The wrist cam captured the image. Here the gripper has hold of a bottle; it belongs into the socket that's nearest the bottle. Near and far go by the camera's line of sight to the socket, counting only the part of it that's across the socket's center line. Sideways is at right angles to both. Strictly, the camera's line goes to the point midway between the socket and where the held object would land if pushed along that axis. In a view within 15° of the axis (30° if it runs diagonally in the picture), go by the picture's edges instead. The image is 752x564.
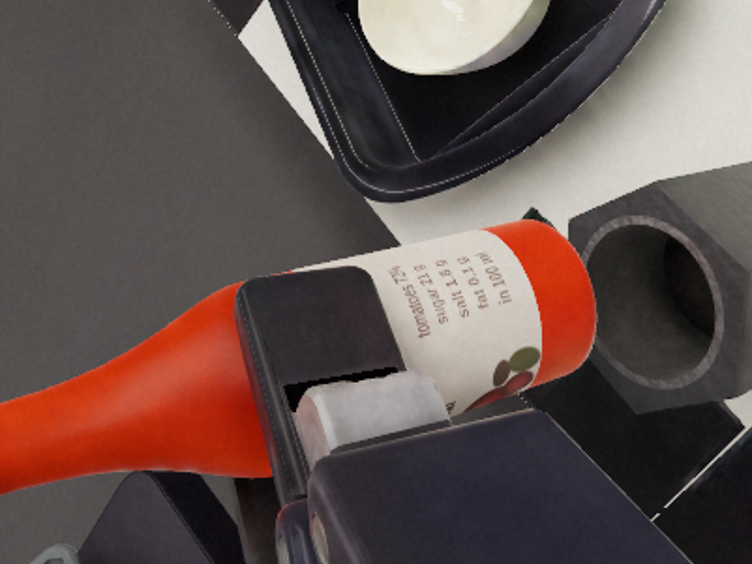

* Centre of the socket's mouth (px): [645, 302]
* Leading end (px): [553, 293]
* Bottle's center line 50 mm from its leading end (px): [323, 358]
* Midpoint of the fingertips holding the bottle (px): [284, 344]
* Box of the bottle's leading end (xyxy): [511, 221, 601, 366]
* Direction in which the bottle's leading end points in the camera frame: [0.84, -0.15, 0.52]
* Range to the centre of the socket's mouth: 19.4 cm
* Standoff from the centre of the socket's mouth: 27.2 mm
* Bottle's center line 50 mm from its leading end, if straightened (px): [349, 357]
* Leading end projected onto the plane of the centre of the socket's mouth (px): [633, 268]
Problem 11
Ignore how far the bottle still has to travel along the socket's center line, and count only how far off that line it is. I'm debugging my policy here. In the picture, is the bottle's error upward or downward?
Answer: Upward
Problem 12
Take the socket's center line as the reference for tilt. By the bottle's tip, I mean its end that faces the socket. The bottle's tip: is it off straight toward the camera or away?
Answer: Toward, by 11°.
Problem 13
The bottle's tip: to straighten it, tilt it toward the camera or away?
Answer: Away, by 11°.
